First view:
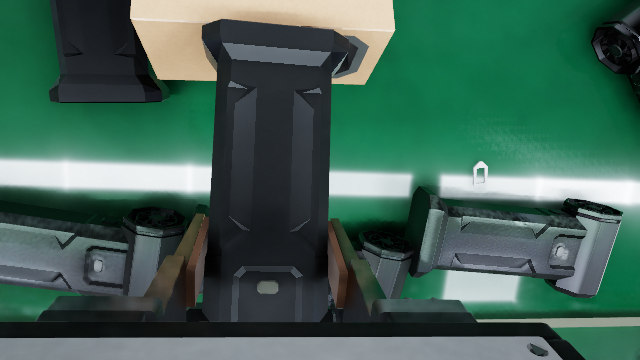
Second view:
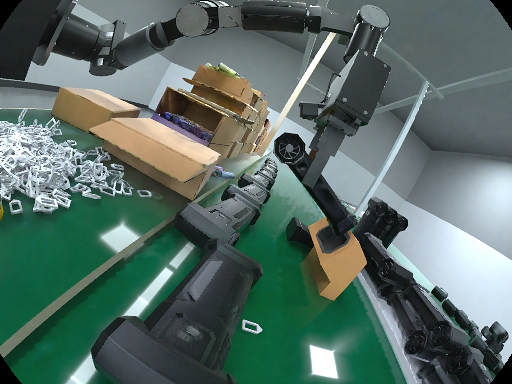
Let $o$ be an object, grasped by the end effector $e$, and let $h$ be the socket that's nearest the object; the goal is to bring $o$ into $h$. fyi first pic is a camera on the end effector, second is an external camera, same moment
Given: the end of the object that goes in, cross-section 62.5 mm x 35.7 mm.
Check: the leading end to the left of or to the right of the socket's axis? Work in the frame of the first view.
left

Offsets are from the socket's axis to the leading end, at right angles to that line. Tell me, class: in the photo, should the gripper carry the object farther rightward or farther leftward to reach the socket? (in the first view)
It should carry it farther rightward.

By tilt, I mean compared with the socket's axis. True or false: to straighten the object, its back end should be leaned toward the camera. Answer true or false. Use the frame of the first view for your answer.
true

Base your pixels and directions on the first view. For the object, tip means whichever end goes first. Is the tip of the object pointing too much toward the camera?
Yes

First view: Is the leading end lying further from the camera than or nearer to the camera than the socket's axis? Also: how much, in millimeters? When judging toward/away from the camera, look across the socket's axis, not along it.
nearer, 24 mm

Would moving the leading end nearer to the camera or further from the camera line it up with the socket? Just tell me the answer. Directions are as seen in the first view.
further

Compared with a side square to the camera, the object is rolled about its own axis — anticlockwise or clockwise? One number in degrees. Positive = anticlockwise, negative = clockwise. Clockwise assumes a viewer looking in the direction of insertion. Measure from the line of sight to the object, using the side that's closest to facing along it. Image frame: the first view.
-2

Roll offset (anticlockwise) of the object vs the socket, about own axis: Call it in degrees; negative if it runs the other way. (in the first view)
0

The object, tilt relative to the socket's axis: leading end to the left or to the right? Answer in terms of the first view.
right

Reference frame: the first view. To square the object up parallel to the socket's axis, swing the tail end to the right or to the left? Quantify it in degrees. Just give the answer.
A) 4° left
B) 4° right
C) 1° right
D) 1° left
B
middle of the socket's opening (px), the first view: (291, 57)
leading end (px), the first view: (276, 41)
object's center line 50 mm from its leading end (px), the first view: (271, 150)
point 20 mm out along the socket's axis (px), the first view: (292, 93)
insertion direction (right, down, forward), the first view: [-0.05, -0.97, 0.23]
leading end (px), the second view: (342, 223)
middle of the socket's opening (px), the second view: (331, 236)
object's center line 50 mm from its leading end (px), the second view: (324, 197)
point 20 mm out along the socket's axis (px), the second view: (326, 225)
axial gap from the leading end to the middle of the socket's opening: 6 mm
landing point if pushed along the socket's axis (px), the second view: (343, 226)
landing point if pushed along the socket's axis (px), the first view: (275, 30)

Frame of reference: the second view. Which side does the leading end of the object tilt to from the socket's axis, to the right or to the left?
right

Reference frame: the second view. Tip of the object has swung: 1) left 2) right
2

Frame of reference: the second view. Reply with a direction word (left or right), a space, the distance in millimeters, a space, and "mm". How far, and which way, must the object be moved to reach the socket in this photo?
left 23 mm

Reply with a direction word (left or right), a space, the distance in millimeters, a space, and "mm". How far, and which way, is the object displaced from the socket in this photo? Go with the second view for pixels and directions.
right 23 mm
